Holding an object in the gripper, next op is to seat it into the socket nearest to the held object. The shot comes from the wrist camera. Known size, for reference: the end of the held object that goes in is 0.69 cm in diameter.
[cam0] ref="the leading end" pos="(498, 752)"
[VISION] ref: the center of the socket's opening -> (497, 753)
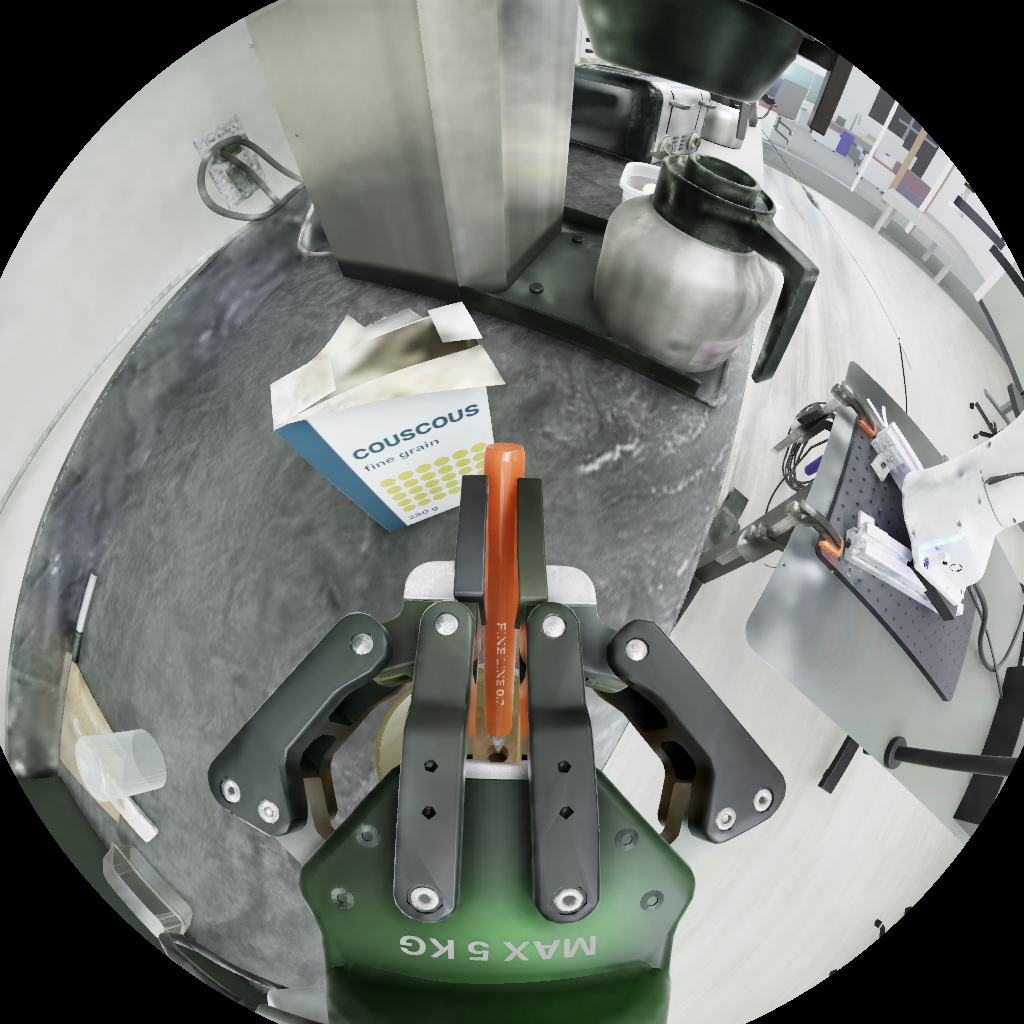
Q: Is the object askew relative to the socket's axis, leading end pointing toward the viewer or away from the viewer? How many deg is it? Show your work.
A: If it were straight, the object would be seen about 23° from end-on
It's seen about 32° from end-on
Its back end leans 32 - 23 = 9° away from the viewer, so its leading end points toward the viewer
Final answer: Toward, 9°
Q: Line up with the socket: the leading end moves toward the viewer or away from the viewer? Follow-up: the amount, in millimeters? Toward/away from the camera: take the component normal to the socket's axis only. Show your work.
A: Leading end at (498, 752), socket at (497, 753)
Gap along the axis ≈ 15.0 mm
Pushed straight in, it lands at (498, 762)
Its miss has a component of 8.9 px toward the viewer
Scale that way ≈ 1.64 px/mm
Offset = 8.9 / 1.64 = 5.4 mm
Final answer: Away, 5.4 mm
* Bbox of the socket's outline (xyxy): [486, 744, 508, 763]
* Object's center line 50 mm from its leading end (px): (498, 688)
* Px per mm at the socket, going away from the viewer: 1.6
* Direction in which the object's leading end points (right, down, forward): [-0.03, 0.93, 0.38]
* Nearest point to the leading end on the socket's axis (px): (497, 742)
